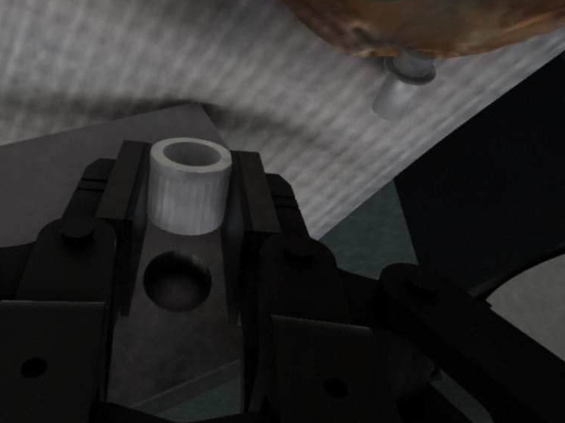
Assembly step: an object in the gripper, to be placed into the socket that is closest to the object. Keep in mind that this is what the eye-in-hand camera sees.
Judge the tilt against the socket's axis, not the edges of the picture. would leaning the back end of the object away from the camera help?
no

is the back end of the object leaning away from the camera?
yes
